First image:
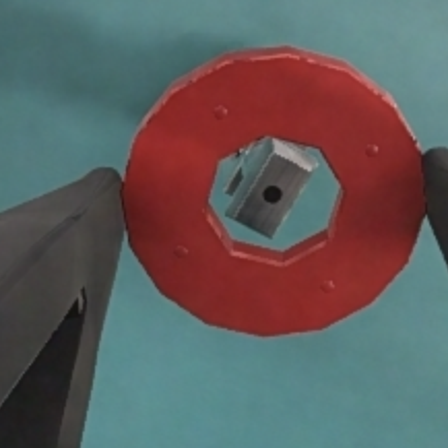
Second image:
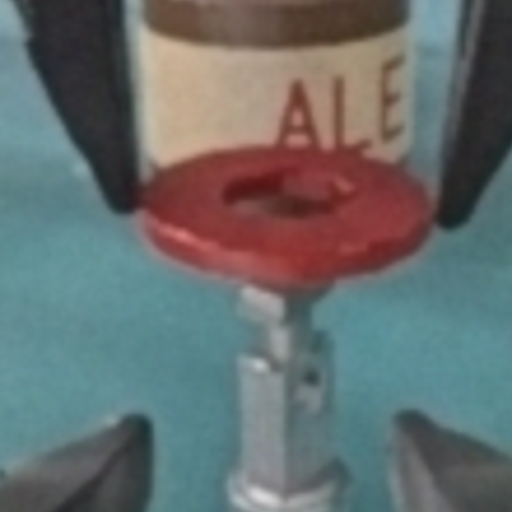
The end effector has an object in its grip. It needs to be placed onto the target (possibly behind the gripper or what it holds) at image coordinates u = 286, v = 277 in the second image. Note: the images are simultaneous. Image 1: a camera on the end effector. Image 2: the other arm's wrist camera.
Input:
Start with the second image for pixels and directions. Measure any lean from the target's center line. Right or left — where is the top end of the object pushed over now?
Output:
It is pushed over to the right.
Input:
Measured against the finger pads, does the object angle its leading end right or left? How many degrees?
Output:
Hard to tell from this view: probably between 16° left and 17° right. I'd look again from closer, or from another side.
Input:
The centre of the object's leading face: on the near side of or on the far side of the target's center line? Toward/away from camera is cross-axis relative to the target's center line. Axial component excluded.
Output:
near side
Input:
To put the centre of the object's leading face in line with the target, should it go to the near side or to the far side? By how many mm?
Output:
far side, 5.9 mm
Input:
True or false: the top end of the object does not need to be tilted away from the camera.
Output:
True
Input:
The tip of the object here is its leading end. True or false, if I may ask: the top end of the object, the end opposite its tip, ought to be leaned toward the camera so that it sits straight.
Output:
True
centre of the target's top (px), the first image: (272, 194)
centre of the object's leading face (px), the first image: (274, 188)
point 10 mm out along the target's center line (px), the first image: (276, 219)
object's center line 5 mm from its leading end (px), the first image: (275, 202)
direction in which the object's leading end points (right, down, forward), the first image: [-0.05, -0.28, 0.96]
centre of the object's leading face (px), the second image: (285, 222)
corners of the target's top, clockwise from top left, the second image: (240, 287), (290, 255), (330, 267), (280, 300)
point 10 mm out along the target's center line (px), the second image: (285, 219)
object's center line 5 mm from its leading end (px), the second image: (286, 191)
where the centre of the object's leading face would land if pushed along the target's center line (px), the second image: (286, 295)
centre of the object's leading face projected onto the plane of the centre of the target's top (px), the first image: (268, 159)
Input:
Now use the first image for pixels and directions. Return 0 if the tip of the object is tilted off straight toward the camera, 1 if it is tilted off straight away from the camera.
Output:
0
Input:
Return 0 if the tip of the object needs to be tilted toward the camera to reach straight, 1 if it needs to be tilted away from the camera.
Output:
1
